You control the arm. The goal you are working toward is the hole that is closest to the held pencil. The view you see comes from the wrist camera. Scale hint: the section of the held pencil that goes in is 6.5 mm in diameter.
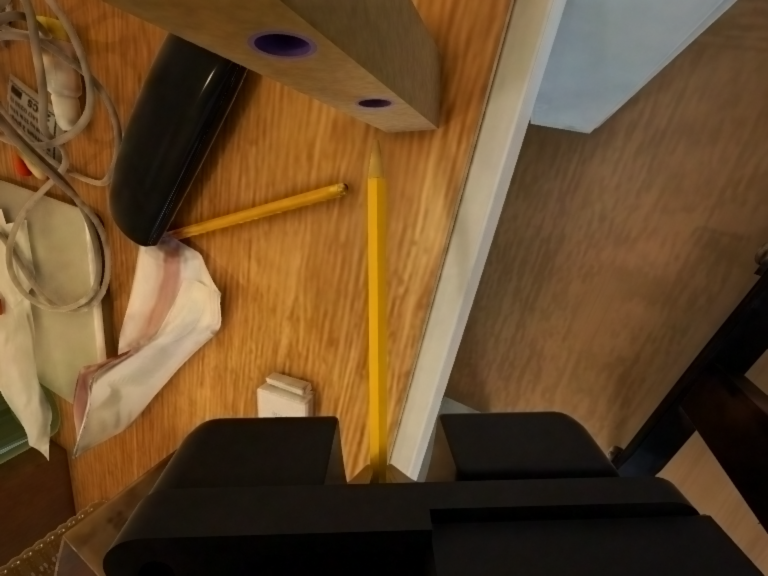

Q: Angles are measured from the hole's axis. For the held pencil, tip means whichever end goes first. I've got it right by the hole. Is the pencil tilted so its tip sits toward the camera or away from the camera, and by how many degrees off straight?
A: Tip away from the camera, 12°

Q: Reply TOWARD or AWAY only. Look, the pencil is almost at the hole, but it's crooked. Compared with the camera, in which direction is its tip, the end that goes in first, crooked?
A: AWAY

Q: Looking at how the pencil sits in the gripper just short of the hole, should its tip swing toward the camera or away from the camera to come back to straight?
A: Its tip should swing 12° toward the camera.
